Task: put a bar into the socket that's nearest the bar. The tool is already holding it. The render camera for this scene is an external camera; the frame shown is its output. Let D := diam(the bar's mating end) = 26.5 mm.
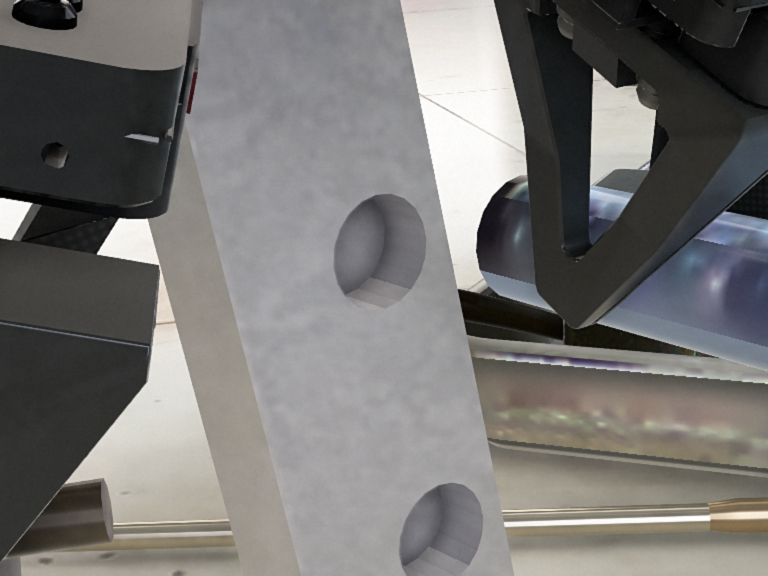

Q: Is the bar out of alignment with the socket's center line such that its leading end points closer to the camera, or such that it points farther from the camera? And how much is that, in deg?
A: 0°

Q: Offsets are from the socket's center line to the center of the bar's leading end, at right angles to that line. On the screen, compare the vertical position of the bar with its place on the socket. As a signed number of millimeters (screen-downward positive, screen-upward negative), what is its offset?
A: -11.3 mm

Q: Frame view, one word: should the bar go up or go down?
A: down

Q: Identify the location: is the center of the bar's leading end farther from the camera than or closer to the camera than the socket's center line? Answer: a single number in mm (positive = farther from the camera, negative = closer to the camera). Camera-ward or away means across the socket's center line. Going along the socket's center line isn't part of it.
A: -2.2

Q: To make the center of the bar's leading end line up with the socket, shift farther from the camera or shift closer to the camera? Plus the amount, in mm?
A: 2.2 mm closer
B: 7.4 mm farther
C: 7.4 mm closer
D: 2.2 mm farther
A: D
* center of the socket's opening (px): (380, 252)
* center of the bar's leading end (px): (523, 237)
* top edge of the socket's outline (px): (395, 194)
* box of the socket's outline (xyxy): [334, 194, 425, 309]
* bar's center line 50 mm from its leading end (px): (703, 279)
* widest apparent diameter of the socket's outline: 117 px
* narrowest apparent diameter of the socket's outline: 90 px
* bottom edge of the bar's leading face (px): (507, 298)
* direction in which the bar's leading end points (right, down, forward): [-0.62, -0.18, 0.77]
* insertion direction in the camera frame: [-0.62, -0.19, 0.76]
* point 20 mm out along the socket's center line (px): (436, 267)
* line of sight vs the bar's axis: 44°
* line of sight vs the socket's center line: 40°
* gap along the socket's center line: 46.8 mm
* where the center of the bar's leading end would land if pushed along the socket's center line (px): (386, 203)
